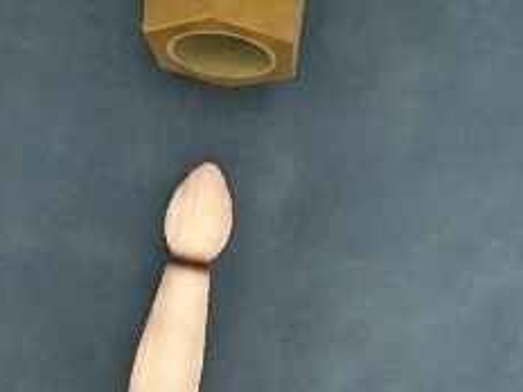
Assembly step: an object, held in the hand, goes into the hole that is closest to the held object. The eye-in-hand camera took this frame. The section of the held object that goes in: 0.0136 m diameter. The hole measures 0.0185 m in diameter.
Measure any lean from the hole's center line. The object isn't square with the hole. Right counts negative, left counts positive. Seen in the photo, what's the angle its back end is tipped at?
5°

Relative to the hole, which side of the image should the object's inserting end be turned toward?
Left

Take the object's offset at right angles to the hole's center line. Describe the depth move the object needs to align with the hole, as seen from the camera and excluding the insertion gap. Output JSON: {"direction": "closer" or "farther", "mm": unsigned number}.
{"direction": "closer", "mm": 7.6}

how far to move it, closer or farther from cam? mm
closer, 7.6 mm

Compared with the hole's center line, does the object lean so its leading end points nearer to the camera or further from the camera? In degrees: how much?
nearer, 10 deg

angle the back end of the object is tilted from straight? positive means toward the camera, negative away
-10°

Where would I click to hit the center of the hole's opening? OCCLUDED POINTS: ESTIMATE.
[221, 56]

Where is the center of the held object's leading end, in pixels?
[210, 162]

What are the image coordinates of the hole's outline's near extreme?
[224, 34]

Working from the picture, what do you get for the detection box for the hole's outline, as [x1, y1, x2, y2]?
[172, 33, 271, 76]

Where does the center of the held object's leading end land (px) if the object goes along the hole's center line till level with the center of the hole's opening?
[221, 71]

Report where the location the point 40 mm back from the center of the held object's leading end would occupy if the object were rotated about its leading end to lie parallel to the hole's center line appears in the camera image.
[187, 362]

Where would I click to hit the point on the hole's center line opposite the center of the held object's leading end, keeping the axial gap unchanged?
[210, 152]
